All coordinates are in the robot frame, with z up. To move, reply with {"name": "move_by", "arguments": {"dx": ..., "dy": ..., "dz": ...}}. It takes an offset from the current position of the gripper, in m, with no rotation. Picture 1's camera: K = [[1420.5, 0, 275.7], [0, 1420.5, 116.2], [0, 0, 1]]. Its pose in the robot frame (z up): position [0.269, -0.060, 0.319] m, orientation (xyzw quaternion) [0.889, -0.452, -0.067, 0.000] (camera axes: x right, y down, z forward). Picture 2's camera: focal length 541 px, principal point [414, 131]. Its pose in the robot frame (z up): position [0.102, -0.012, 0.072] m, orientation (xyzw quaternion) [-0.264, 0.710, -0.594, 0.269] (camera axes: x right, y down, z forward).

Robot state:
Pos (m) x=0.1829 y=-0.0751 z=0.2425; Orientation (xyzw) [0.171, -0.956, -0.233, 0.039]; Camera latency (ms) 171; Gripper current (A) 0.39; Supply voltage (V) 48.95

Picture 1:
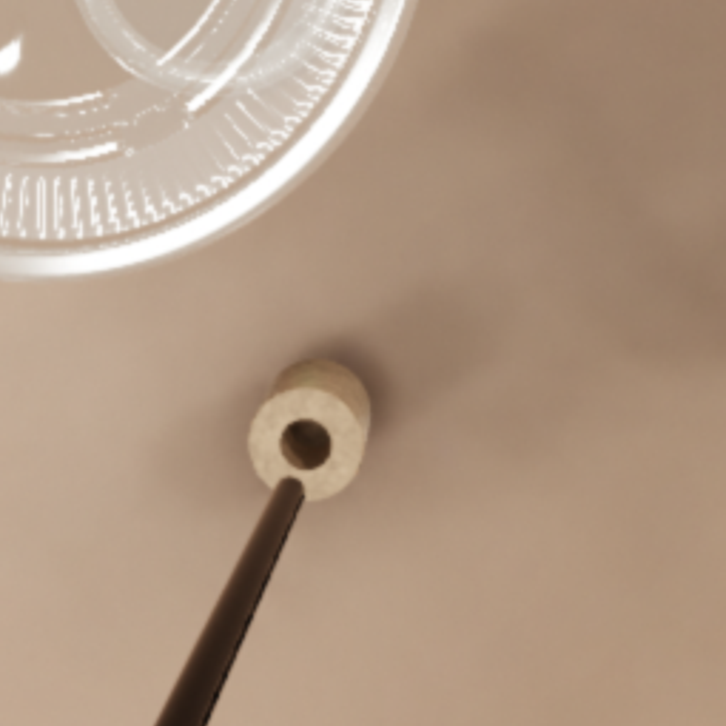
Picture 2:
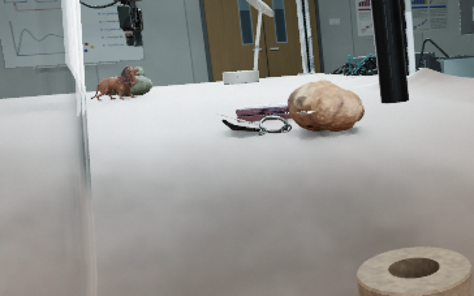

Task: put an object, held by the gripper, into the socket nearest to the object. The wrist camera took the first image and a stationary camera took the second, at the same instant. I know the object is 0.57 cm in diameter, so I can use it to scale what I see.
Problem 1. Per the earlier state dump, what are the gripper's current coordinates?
x=0.1829 y=-0.0751 z=0.2425
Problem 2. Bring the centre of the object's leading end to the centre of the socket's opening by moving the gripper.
{"name": "move_by", "arguments": {"dx": -0.0017, "dy": -0.0004, "dz": -0.0355}}
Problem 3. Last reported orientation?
[0.171, -0.956, -0.233, 0.039]
